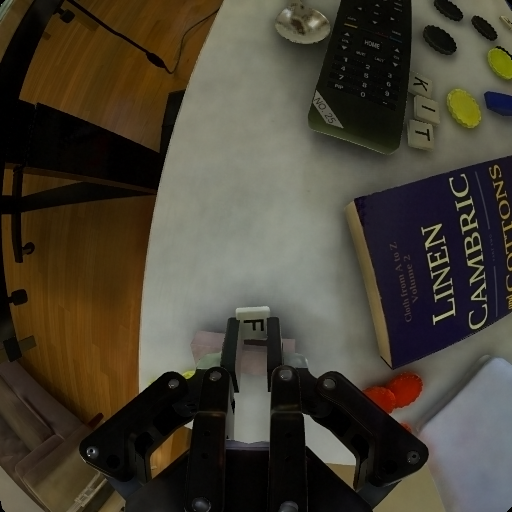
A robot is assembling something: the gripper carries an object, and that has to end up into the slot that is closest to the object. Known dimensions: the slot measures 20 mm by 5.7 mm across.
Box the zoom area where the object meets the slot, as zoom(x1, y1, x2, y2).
zoom(220, 290, 320, 390)
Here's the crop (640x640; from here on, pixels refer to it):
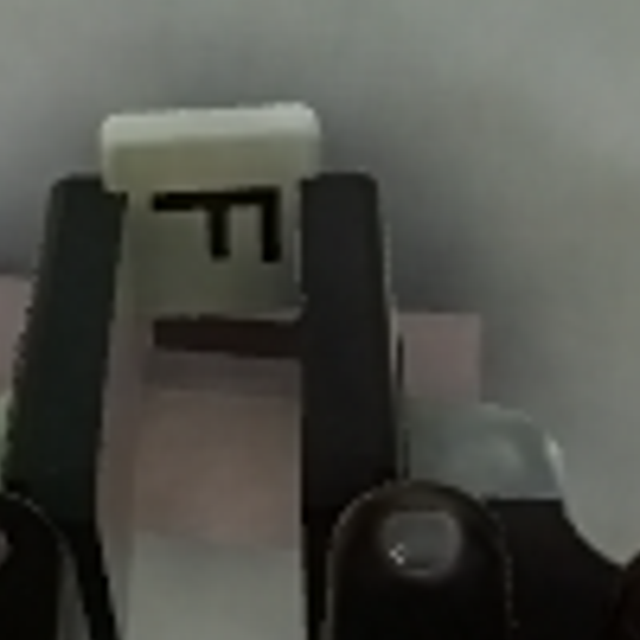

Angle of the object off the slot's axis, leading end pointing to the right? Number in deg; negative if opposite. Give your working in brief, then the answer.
Leading end at (216, 305)
10 mm back along its center line: (213, 212)
If it were straight, that would be at (212, 220)
The difference has a component of 1.1 px to the right
At about 11.25 px/mm, that's 1.1 / 11.25 = 0.1 mm
Its back end leans asin(0.1 / 10) = 1° that way, so its leading end points to the left
Answer: -1

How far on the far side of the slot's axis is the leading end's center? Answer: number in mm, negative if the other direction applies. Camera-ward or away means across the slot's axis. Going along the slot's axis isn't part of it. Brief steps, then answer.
Leading end at (216, 305), slot at (243, 337)
Gap along the axis ≈ 9.4 mm
Pushed straight in, it lands at (220, 378)
Its miss has a component of 40.3 px nearer to the camera
Scale that way ≈ 6.85 px/mm
Offset = 40.3 / 6.85 = 5.9 mm
Answer: -5.9

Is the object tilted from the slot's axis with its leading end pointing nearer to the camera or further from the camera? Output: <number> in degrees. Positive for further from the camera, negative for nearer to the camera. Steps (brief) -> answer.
If it were straight, the object would be seen about 49° from end-on
It's seen about 58° from end-on
Its back end leans 58 - 49 = 9° further from the camera, so its leading end points nearer to the camera
Answer: -9

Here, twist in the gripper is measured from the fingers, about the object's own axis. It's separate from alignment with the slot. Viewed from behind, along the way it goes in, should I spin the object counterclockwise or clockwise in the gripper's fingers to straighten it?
clockwise

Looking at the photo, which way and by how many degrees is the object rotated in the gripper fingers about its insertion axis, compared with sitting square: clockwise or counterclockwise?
counterclockwise, 6°

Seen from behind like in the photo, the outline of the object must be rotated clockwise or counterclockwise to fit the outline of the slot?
clockwise
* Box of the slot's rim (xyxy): [138, 309, 347, 364]
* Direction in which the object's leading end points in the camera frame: [0.03, 0.97, 0.23]
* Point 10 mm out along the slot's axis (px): (240, 259)
